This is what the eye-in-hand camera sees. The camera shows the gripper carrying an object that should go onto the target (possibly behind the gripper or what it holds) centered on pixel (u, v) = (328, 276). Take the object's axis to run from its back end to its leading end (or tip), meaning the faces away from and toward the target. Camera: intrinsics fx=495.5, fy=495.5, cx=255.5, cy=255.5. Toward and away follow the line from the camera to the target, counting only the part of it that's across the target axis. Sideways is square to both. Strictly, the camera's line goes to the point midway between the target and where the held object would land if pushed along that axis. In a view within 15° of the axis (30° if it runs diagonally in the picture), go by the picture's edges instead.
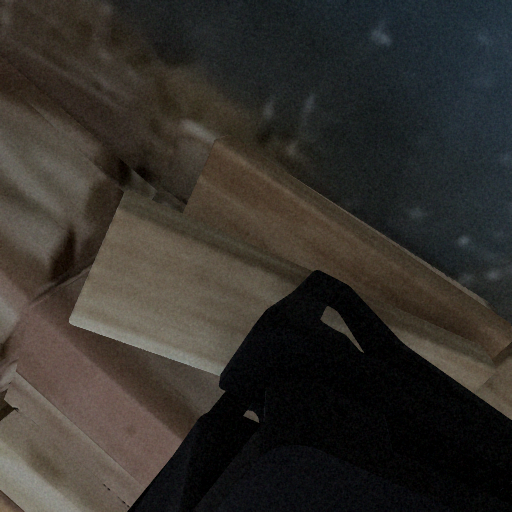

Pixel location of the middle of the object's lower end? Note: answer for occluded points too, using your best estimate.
(292, 323)
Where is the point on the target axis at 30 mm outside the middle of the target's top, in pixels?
(307, 308)
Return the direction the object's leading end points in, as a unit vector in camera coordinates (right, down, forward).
[-0.05, -0.52, 0.85]
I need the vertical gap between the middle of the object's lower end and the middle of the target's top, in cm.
4.14
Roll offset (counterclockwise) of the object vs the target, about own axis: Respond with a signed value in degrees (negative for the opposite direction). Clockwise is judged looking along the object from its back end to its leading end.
-2
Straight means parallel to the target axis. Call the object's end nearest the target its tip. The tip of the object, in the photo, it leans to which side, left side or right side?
left
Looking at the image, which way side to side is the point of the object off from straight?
Left
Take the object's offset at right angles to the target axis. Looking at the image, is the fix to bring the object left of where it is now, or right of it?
The fix is to bring it right.
